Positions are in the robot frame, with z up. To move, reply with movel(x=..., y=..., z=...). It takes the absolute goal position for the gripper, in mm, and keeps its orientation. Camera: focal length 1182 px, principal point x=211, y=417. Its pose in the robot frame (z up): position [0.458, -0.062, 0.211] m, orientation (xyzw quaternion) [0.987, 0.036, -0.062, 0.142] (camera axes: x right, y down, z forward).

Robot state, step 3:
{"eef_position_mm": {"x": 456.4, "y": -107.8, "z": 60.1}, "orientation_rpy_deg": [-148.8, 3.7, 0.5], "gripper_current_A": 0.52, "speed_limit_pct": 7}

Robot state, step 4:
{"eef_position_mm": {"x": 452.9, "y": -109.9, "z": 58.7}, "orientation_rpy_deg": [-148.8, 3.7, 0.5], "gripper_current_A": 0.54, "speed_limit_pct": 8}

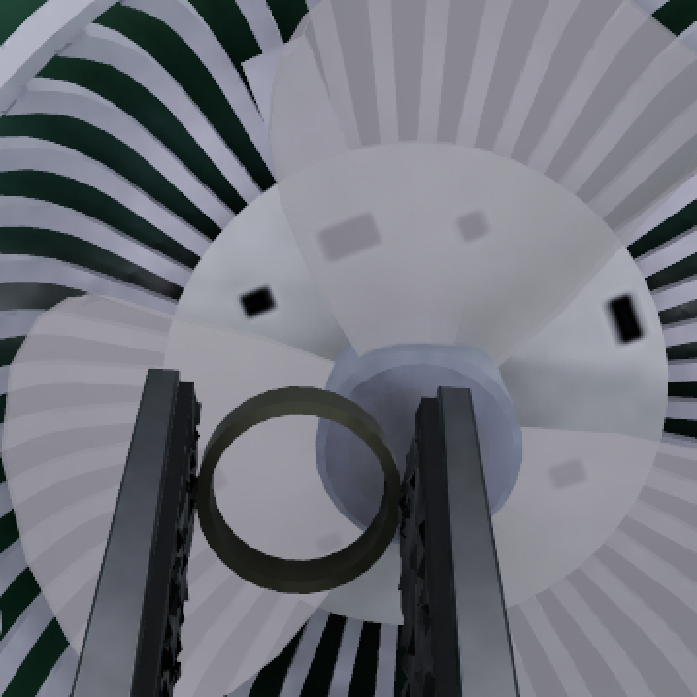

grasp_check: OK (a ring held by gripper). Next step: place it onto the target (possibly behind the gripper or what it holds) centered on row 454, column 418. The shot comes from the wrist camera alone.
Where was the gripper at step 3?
{"x": 456.4, "y": -107.8, "z": 60.1}
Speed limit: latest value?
8%
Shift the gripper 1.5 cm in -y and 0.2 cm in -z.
movel(x=452.9, y=-124.9, z=56.7)
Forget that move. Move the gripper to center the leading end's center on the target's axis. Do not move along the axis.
movel(x=469.9, y=-106.3, z=58.7)
